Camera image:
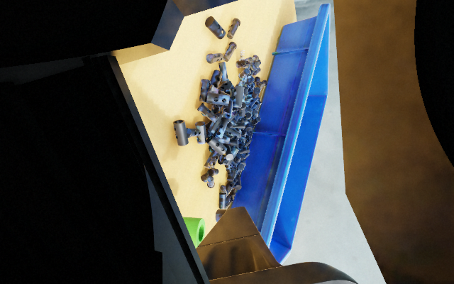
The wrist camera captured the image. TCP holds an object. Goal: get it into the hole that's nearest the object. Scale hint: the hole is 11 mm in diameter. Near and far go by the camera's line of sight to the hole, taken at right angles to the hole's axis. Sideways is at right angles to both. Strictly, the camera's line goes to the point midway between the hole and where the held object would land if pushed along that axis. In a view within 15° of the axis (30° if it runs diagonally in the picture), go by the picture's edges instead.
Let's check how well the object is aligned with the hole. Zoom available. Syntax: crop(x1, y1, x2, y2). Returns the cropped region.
crop(160, 170, 260, 270)
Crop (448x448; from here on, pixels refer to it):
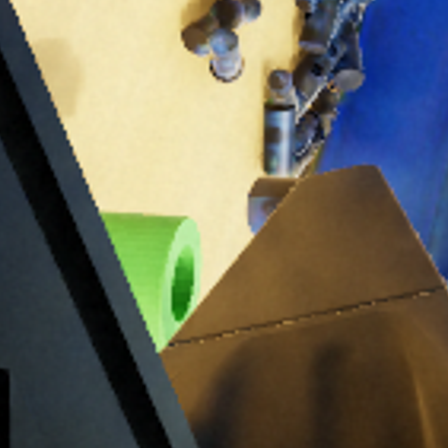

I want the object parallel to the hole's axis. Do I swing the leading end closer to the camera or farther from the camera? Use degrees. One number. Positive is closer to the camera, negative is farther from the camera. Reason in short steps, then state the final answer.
If it were straight, the object would be seen about 77° from end-on
It's seen about 62° from end-on
Its tail end leans 77 - 62 = 15° closer to the camera, so its leading end points farther from the camera
Answer: 15

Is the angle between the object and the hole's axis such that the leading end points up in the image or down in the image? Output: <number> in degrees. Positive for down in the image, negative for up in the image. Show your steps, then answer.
Leading end at [259, 206]
10 mm back along its center line: [322, 211]
If it were straight, that would be at [327, 210]
The difference has a component of 1.6 px down in the image
At about 7.66 px/mm, that's 1.6 / 7.66 = 0.2 mm
Its tail end leans asin(0.2 / 10) = 1° that way, so its leading end points up in the image
Answer: -1

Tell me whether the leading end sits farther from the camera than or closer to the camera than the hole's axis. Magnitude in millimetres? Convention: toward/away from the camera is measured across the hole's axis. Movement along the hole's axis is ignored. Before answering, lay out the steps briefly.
Leading end at [259, 206], hole at [183, 282]
Gap along the axis ≈ 14.2 mm
Pushed straight in, it lands at [165, 200]
Its miss has a component of 27.3 px closer to the camera
Scale that way ≈ 2.11 px/mm
Offset = 27.3 / 2.11 = 12.9 mm
Answer: 12.9 mm closer

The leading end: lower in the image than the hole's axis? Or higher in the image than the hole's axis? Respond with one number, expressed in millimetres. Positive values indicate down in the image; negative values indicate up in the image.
-11.1

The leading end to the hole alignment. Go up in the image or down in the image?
Down
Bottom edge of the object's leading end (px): [256, 238]
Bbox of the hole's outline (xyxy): [171, 244, 194, 322]
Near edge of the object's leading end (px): [244, 204]
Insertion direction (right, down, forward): [-0.98, 0.02, 0.20]
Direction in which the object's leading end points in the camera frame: [-0.90, 0.10, 0.42]
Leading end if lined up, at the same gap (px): [272, 289]
